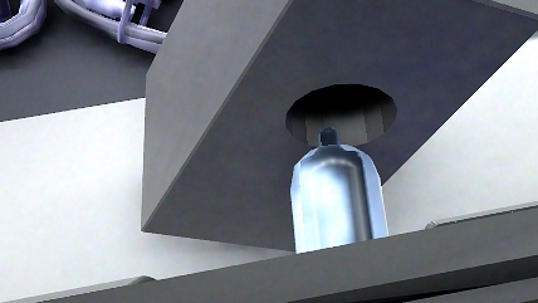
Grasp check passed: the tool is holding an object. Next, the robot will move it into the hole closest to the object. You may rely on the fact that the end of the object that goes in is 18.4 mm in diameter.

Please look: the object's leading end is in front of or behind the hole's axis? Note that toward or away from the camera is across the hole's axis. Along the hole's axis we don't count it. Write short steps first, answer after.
Leading end at [328, 128], hole at [341, 117]
Gap along the axis ≈ 3.8 mm
Pushed straight in, it lands at [326, 113]
Its miss has a component of 5.8 px toward the viewer
Scale that way ≈ 2.67 px/mm
Offset = 5.8 / 2.67 = 2.2 mm
Final answer: In front

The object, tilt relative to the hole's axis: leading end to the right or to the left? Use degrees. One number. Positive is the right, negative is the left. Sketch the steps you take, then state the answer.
Leading end at [328, 128]
20 mm back along its center line: [339, 219]
If it were straight, that would be at [337, 212]
The difference has a component of 0.8 px to the right
At about 5.05 px/mm, that's 0.8 / 5.05 = 0.2 mm
Its rear end leans asin(0.2 / 20) = 1° that way, so its leading end points to the left
Final answer: -1

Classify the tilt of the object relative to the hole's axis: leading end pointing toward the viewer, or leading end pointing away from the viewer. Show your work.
If it were straight, the object would be seen about 56° from end-on
It's seen about 66° from end-on
Its rear end leans 66 - 56 = 10° away from the viewer, so its leading end points toward the viewer
Final answer: Toward
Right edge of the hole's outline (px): [397, 111]
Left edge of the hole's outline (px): [285, 124]
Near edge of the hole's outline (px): [337, 84]
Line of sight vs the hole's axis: 56°
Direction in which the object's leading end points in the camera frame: [-0.12, -0.90, 0.42]
